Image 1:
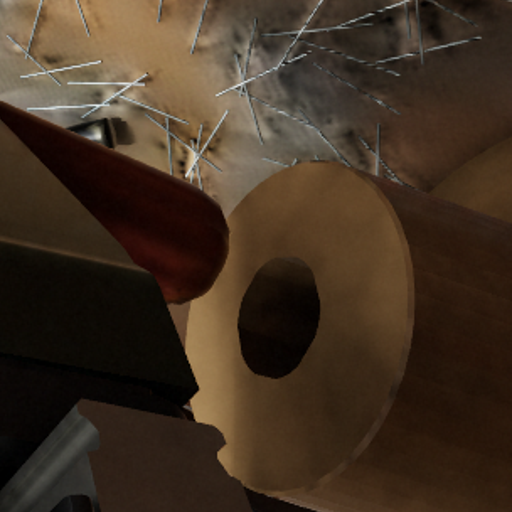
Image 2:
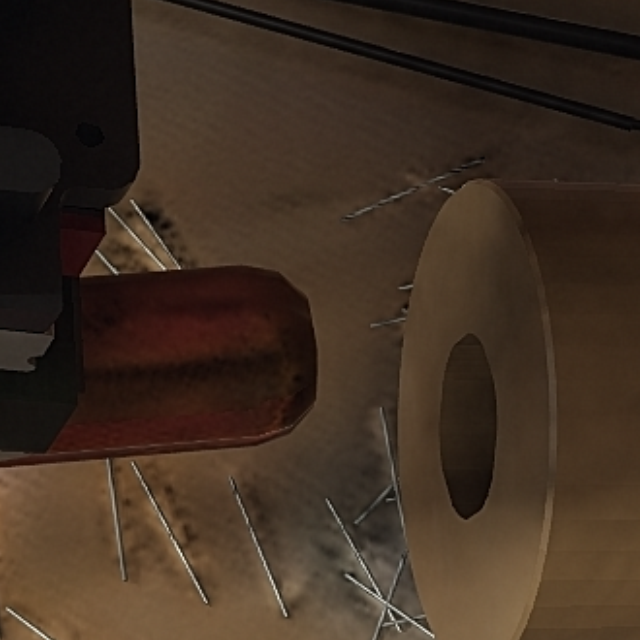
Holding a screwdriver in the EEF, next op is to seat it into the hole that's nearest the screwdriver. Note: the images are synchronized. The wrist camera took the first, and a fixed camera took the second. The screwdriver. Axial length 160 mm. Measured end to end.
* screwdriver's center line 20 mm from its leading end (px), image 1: [100, 212]
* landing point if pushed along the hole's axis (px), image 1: [310, 295]
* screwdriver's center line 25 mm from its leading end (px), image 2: [98, 367]

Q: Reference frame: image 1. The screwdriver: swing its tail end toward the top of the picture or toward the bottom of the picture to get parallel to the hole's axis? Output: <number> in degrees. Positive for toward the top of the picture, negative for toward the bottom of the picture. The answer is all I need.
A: -6

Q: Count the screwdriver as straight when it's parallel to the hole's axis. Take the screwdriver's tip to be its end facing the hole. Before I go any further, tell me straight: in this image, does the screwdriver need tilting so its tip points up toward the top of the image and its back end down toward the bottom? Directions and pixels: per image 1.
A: Yes
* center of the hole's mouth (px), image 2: [467, 426]
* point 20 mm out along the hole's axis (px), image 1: [171, 280]
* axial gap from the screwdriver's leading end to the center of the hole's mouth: 18 mm
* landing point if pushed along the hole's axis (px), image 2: [463, 351]
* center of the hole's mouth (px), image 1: [275, 315]

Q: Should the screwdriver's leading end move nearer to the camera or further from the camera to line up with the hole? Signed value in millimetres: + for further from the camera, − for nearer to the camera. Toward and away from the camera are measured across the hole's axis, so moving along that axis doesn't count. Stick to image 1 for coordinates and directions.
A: 7

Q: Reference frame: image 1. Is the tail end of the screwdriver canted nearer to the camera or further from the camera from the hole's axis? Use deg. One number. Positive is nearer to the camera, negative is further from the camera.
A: -8

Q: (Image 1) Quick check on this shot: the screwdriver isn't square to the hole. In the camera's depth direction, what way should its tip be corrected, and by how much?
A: Away from the camera, 8°
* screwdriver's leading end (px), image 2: [318, 349]
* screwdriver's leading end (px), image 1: [214, 263]
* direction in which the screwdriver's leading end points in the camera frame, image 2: [0.98, -0.08, 0.16]
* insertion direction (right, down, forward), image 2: [0.95, 0.02, 0.31]
